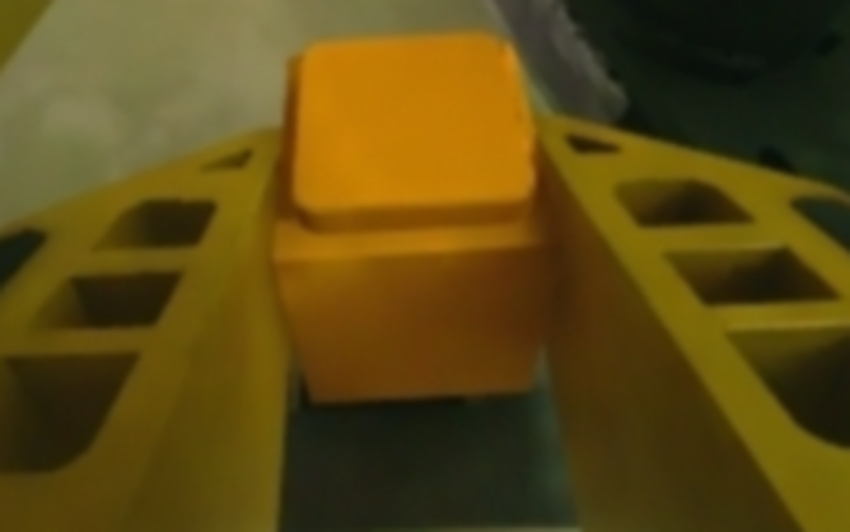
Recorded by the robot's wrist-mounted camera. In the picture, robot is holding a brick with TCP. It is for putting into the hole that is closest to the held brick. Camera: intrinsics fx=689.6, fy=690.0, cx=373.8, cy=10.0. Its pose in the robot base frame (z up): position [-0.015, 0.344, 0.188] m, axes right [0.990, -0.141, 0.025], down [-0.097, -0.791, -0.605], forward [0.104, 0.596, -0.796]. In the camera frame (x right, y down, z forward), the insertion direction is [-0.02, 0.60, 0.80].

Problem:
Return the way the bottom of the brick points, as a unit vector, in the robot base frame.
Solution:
[0.05, -0.23, -0.97]
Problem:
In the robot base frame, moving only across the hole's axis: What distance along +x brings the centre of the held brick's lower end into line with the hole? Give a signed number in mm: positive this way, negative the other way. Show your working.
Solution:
Move right ≈ -4.1 mm, along [0.99, -0.14, 0.00]
Move down in the image ≈ -1.7 mm, along [-0.14, -0.99, 0.00]
x: -4.1 × 0.99 + -1.7 × -0.14 = -3.8 mm
So: -3.8
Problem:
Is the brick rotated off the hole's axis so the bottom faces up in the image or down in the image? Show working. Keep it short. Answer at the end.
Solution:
Bottom at (413, 291)
30 mm back along its center line: (408, 177)
If it were straight, that would be at (429, 224)
The difference has a component of 49.5 px up in the image
At about 7.51 px/mm, that's 49.5 / 7.51 = 6.6 mm
Its top leans asin(6.6 / 30) = 13° that way, so its bottom points down in the image
So: Down
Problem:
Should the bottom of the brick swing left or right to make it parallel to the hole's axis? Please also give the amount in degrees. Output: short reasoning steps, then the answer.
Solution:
Bottom at (413, 291)
30 mm back along its center line: (408, 177)
If it were straight, that would be at (429, 224)
The difference has a component of 18.3 px left
At about 7.78 px/mm, that's 18.3 / 7.78 = 2.4 mm
Its top leans asin(2.4 / 30) = 5° that way, so its bottom points right
So: Left, 5°
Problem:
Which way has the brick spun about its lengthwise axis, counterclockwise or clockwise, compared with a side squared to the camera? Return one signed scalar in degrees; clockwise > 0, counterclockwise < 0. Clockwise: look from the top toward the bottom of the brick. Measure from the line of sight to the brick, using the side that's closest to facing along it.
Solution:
-2
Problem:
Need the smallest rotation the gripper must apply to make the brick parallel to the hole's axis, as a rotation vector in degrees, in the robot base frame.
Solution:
[13, 3, 0]
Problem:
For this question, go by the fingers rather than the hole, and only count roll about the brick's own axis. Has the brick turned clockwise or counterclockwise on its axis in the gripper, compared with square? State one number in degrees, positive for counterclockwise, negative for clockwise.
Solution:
1
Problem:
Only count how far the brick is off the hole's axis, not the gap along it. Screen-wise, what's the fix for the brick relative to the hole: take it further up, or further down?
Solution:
Take it further up on the screen.
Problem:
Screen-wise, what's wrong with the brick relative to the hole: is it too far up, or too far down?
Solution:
It's too far down on the screen.
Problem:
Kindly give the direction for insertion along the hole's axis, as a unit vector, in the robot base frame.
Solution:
[0.00, 0.00, -1.00]
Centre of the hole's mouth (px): (384, 302)
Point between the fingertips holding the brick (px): (406, 148)
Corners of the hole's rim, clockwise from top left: (296, 215), (465, 212), (486, 404), (288, 410)
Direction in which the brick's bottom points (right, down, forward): [0.05, 0.76, 0.64]
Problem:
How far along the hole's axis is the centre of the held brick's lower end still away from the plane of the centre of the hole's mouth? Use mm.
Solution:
Hard to tell when looking along the axis: roughly 11 to 25 mm. A look from the side would help.
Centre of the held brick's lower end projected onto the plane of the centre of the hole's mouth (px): (407, 313)
